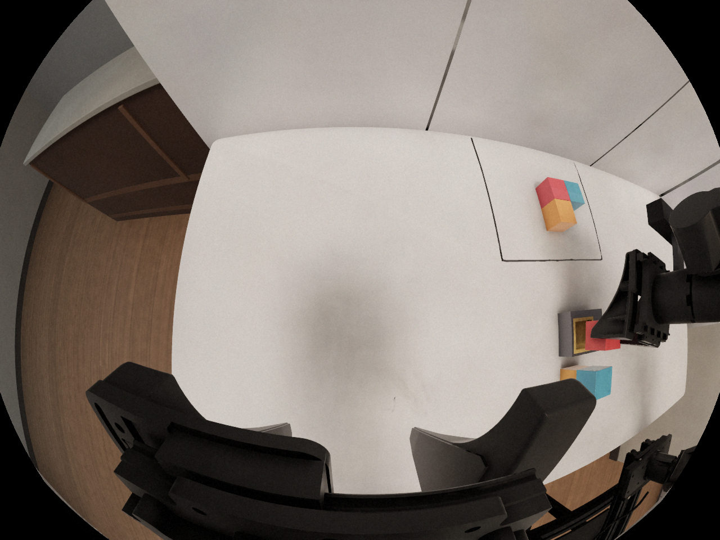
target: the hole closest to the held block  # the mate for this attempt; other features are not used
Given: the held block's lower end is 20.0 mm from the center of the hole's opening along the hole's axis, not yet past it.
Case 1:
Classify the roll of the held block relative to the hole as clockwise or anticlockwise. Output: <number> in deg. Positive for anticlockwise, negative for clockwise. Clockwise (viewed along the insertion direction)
-3
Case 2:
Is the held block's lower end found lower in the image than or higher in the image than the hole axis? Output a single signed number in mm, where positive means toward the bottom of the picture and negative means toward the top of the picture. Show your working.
Leading end at [593, 335], hole at [584, 334]
Gap along the axis ≈ 20.0 mm
Pushed straight in, it lands at [584, 335]
Its miss has a component of 1.3 px toward the bottom of the picture
Scale that way ≈ 0.67 px/mm
Offset = 1.3 / 0.67 = 1.9 mm
=> 1.9
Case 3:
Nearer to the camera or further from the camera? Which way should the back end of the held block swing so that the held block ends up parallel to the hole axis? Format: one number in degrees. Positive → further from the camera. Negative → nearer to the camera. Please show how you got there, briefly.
If it were straight, the held block would be seen about 51° from end-on
It's seen about 51° from end-on
Its back end leans 51 - 51 = 0°
=> 0
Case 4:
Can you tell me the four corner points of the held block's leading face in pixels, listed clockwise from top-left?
[585, 321], [601, 321], [600, 348], [584, 350]
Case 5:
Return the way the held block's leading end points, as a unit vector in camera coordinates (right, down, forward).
[0.00, 0.21, 0.98]
